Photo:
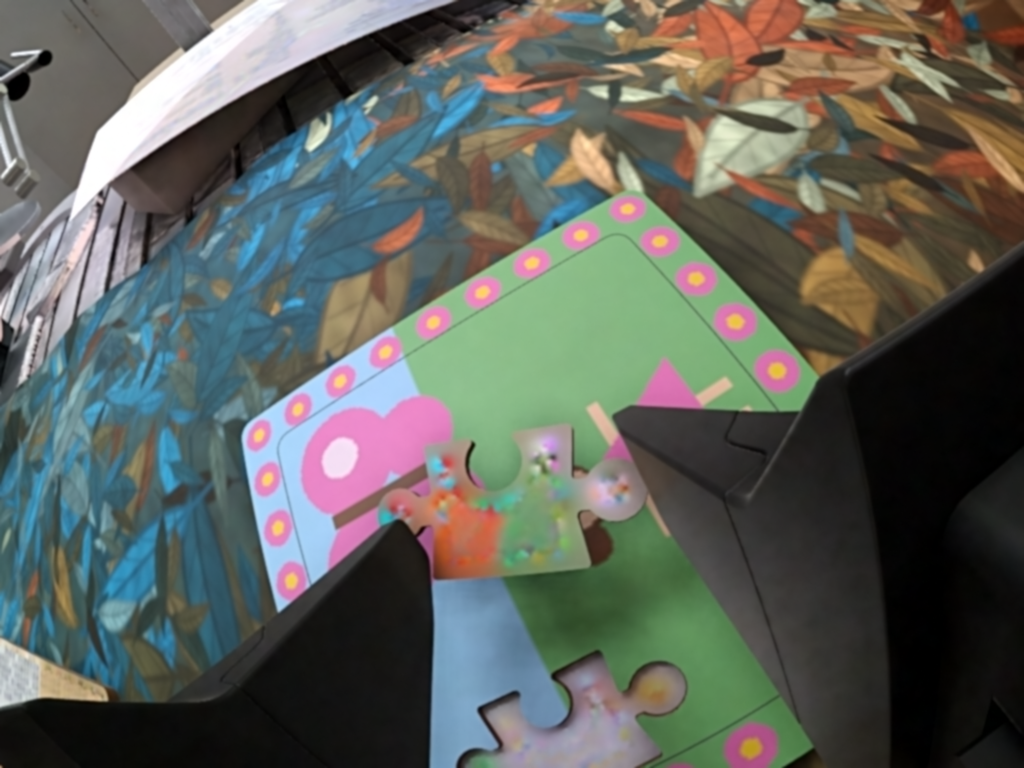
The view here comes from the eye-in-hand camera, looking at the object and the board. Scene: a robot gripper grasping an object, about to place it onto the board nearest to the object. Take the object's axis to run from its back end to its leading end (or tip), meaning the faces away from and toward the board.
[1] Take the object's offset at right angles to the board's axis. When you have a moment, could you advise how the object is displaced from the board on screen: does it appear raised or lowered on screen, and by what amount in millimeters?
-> Lowered, 1.0 mm
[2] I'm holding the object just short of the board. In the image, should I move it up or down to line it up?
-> up
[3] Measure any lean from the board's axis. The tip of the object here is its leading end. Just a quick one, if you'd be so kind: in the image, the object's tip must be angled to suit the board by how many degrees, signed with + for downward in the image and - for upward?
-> +9°
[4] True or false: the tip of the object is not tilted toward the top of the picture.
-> False
